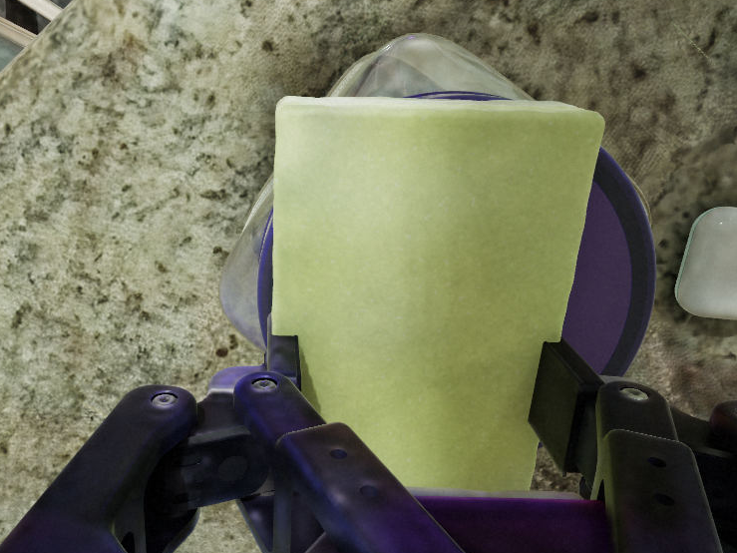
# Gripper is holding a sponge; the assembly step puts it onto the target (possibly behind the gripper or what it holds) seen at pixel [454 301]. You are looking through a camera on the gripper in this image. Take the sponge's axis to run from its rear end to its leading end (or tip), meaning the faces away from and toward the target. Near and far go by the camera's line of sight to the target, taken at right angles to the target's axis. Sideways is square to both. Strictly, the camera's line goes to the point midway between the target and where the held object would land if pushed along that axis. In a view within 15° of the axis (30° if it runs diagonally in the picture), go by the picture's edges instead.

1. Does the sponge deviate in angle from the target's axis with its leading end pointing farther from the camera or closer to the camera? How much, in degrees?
Closer, 6°
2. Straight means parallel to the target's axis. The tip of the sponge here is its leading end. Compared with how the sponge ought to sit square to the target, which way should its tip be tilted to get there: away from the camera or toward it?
Away from the camera
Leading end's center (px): [400, 317]
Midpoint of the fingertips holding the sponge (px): [398, 340]
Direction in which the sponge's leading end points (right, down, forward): [0.02, -0.37, 0.93]
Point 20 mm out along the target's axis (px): [471, 326]
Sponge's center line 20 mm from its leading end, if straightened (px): [412, 346]
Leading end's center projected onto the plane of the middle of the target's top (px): [394, 302]
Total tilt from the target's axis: 6°
